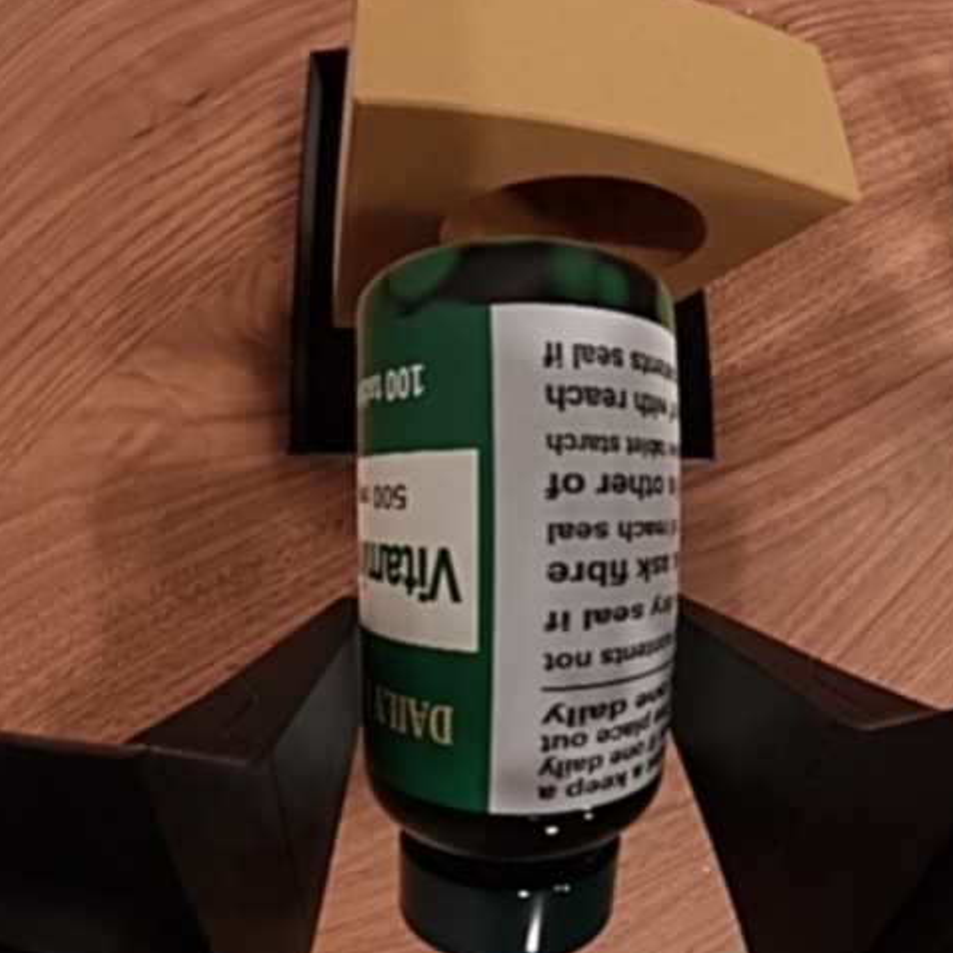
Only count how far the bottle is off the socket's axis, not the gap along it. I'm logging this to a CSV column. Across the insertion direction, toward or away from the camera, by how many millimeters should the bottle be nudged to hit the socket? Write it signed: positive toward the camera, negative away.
-16

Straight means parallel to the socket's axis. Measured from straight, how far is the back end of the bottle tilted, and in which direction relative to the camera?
2°, away from the camera

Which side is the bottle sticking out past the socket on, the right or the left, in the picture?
left

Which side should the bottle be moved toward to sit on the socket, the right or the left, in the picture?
right

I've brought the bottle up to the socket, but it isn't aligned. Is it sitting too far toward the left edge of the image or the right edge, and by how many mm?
The left edge, 11 mm
